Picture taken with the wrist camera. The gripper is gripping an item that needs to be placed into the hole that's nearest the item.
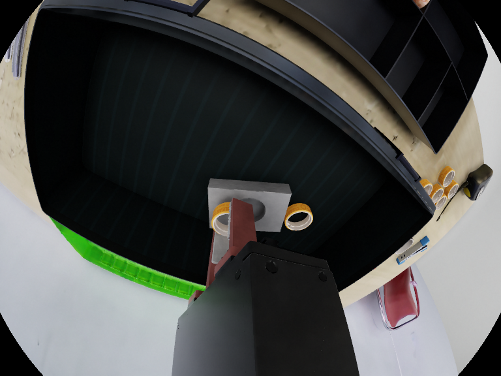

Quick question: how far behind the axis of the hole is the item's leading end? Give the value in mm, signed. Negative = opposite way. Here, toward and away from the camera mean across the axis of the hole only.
-9.0

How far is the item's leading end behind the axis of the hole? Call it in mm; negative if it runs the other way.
-9.0

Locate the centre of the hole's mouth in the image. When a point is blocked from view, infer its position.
[248, 211]

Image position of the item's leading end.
[230, 215]

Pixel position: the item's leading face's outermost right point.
[248, 215]

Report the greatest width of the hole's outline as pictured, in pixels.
34

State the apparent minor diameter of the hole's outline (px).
25

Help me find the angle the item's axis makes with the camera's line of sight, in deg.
43.9

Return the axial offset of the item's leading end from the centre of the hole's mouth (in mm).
16.0

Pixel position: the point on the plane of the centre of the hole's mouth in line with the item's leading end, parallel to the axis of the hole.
[231, 204]
